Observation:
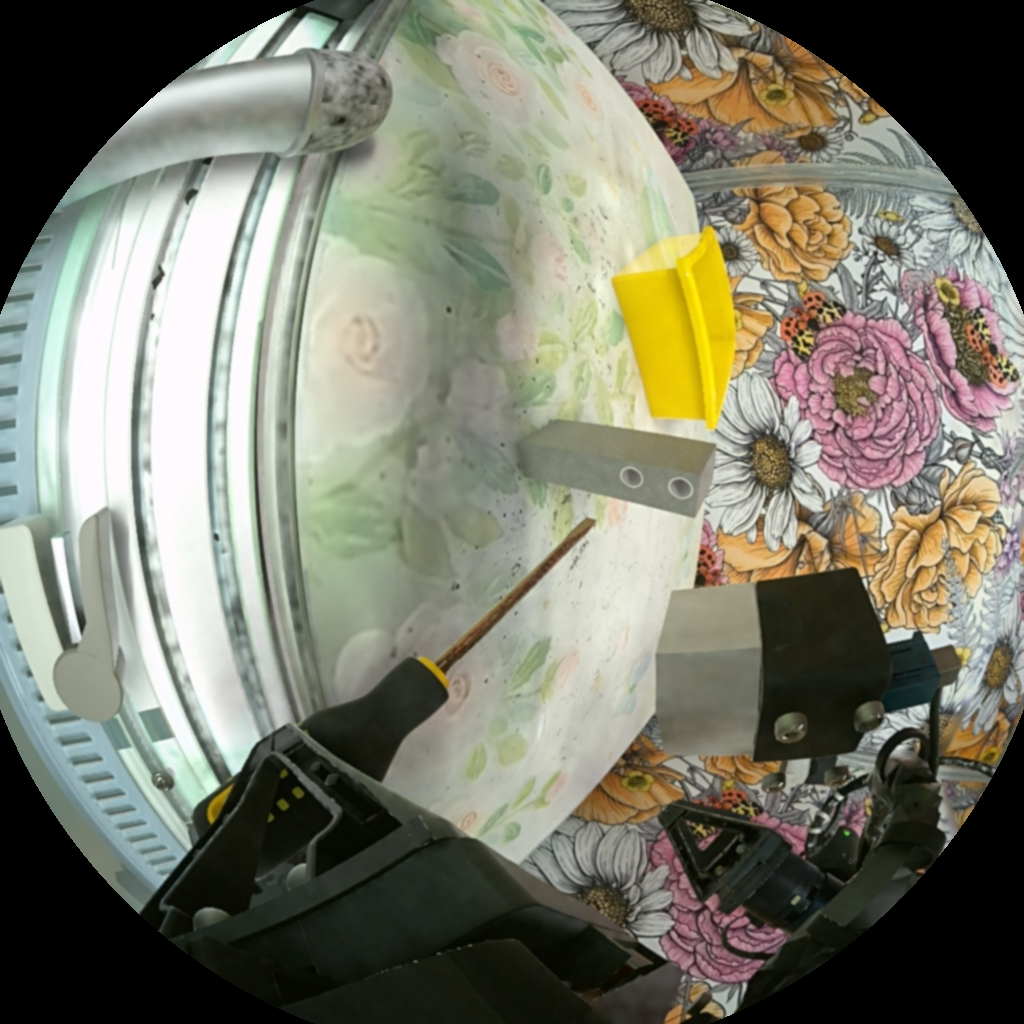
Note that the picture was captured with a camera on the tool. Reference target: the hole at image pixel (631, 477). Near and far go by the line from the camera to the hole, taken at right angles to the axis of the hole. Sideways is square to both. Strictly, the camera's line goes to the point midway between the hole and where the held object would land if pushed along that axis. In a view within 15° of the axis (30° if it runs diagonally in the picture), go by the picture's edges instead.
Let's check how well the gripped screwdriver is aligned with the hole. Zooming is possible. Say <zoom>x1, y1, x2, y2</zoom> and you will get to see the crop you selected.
<zoom>550, 450, 670, 570</zoom>
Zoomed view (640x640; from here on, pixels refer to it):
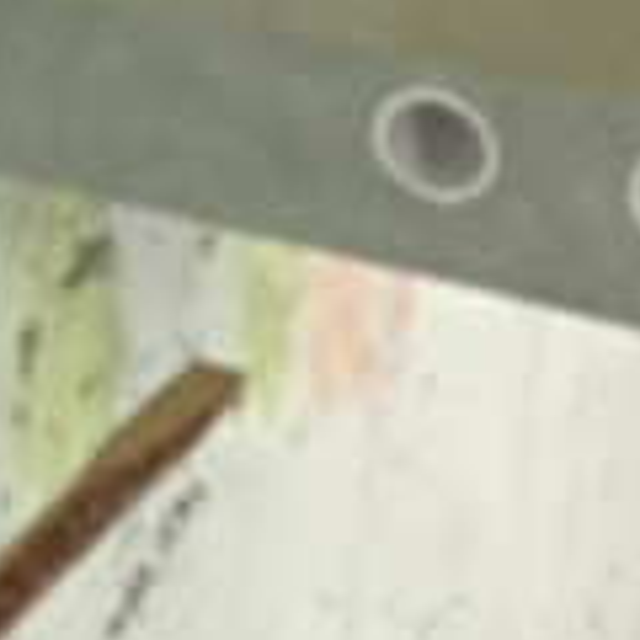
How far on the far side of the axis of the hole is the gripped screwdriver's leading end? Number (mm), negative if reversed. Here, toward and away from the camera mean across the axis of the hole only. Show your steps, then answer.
Leading end at (222, 369), hole at (434, 146)
Gap along the axis ≈ 32.8 mm
Pushed straight in, it lands at (378, 200)
Its miss has a component of 78.8 px to the far side
Scale that way ≈ 8.36 px/mm
Offset = 78.8 / 8.36 = 9.4 mm
So: 9.4
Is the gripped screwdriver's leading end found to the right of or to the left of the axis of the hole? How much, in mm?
left, 0.5 mm
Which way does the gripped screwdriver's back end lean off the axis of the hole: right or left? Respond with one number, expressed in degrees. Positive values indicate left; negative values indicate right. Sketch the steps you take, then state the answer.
Leading end at (222, 369)
30 mm back along its center line: (32, 563)
If it were straight, that would be at (35, 566)
The difference has a component of 4.2 px left
At about 13.1 px/mm, that's 4.2 / 13.1 = 0.3 mm
Its back end leans asin(0.3 / 30) = 1° that way, so its leading end points right
So: 1
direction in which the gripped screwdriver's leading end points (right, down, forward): [0.62, -0.48, 0.62]
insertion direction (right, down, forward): [0.61, -0.49, 0.62]
